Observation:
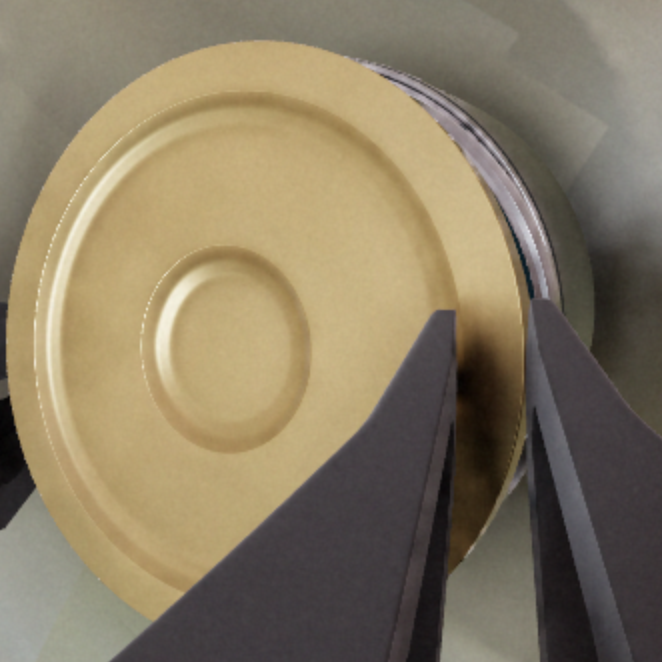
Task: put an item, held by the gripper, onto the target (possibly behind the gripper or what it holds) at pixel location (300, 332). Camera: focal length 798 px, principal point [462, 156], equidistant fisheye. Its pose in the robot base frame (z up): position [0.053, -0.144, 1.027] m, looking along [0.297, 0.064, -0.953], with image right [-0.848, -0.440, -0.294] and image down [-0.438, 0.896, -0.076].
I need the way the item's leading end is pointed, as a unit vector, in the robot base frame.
[-0.08, 0.11, -0.99]
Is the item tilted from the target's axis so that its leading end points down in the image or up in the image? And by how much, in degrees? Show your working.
Leading end at [238, 348]
10 mm back along its center line: [206, 348]
If it were straight, that would be at [206, 356]
The difference has a component of 7.7 px up in the image
At about 5.82 px/mm, that's 7.7 / 5.82 = 1.3 mm
Its tail end leans asin(1.3 / 10) = 7° that way, so its leading end points down in the image
So: Down, 7°
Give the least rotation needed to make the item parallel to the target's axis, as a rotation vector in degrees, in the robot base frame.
[-6, -4, 0]
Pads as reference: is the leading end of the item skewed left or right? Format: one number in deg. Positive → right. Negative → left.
17
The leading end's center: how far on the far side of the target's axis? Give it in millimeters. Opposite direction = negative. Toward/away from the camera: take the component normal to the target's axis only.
1.3
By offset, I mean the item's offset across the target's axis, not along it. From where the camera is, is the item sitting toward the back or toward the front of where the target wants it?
back
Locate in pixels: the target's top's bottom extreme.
[372, 572]
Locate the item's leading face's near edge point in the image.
[525, 272]
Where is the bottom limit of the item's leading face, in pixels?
[305, 639]
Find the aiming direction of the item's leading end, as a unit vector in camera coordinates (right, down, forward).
[0.31, 0.21, 0.93]
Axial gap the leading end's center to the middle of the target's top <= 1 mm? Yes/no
No
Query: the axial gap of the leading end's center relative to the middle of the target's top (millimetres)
21.8 mm
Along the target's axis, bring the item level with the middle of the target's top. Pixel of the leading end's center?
[295, 334]
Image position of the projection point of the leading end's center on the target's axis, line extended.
[243, 346]
